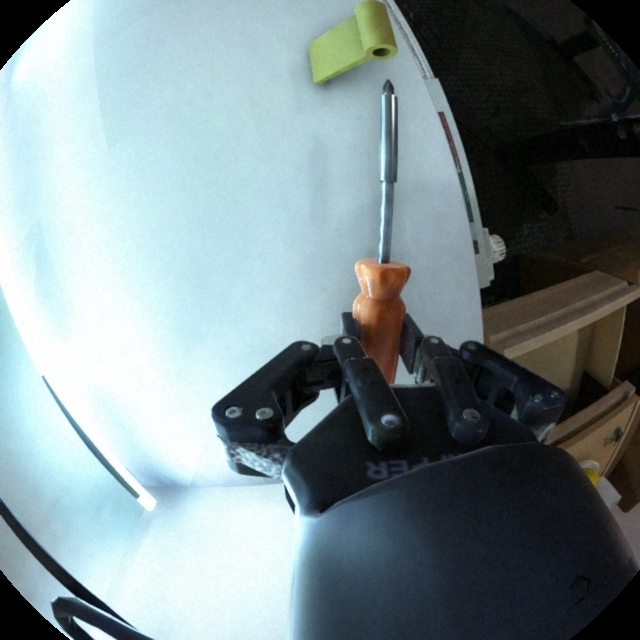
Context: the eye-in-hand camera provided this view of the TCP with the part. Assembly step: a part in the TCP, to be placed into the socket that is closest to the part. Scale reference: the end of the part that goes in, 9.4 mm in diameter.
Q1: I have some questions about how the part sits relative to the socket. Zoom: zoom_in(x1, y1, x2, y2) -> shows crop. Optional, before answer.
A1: zoom_in(330, 20, 430, 120)
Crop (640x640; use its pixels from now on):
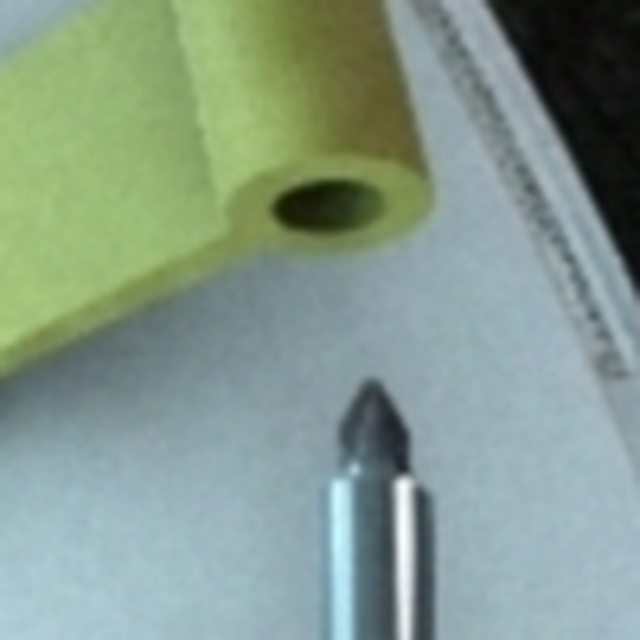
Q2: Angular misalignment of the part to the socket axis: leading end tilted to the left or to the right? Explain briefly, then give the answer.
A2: Leading end at [372, 379]
20 mm back along its center line: [376, 587]
If it were straight, that would be at [410, 586]
The difference has a component of 33.7 px to the left
At about 12.42 px/mm, that's 33.7 / 12.42 = 2.7 mm
Its rear end leans asin(2.7 / 20) = 8° that way, so its leading end points to the right
Answer: Right
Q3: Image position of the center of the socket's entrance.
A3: [329, 207]
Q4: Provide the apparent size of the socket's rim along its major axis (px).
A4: 119 px
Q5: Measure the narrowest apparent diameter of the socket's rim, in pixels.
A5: 55 px
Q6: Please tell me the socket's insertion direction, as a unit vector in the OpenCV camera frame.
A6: [-0.12, -0.92, -0.36]
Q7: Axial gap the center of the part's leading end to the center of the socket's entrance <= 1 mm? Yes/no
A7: No
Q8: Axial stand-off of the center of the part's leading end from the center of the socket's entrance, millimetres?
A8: 19.1 mm
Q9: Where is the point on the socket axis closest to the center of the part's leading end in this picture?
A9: [367, 383]
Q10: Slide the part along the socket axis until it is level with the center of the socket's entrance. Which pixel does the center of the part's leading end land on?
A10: [335, 202]
